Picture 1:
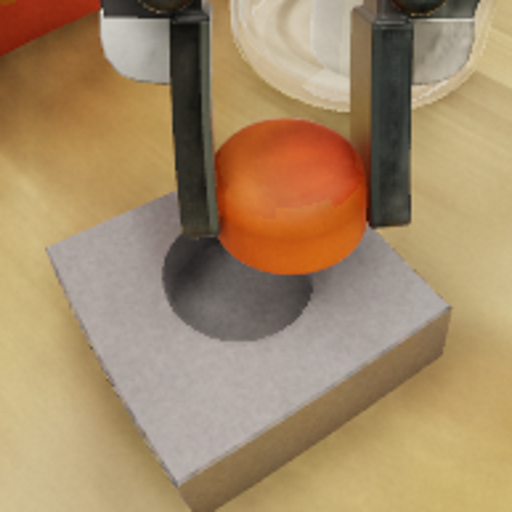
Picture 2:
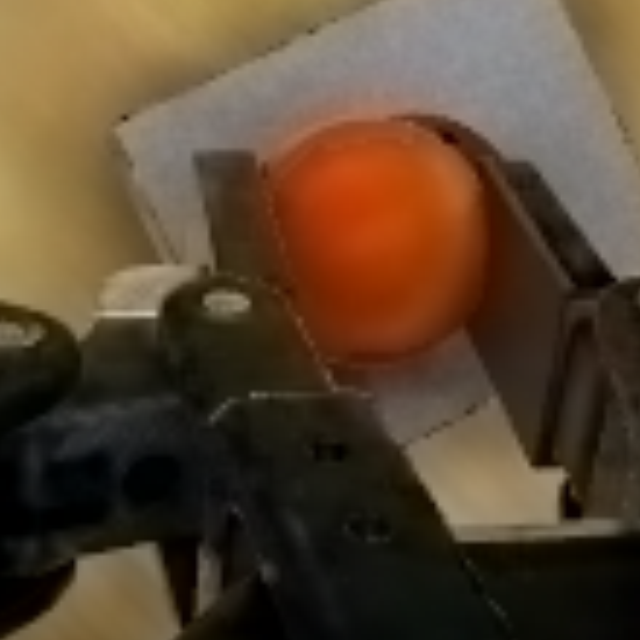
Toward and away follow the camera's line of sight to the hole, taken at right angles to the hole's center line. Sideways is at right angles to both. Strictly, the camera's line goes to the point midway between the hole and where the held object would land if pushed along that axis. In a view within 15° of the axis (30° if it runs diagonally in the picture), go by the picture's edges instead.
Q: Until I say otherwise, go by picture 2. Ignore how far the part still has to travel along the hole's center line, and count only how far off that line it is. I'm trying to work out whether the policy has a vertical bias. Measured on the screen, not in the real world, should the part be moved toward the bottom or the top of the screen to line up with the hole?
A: Top

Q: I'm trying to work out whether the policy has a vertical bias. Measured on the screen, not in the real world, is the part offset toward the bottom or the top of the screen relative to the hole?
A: Bottom

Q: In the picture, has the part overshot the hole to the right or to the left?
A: It has overshot to the left.

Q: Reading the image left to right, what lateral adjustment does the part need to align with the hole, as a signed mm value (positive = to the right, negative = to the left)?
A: +12 mm

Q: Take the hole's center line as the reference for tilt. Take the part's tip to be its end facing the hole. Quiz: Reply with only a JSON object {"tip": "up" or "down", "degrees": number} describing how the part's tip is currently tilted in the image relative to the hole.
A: {"tip": "up", "degrees": 6}

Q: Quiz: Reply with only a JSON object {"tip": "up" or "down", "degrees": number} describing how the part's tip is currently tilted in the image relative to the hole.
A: {"tip": "up", "degrees": 6}

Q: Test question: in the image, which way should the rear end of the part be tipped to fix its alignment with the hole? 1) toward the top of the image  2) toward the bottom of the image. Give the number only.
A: 1
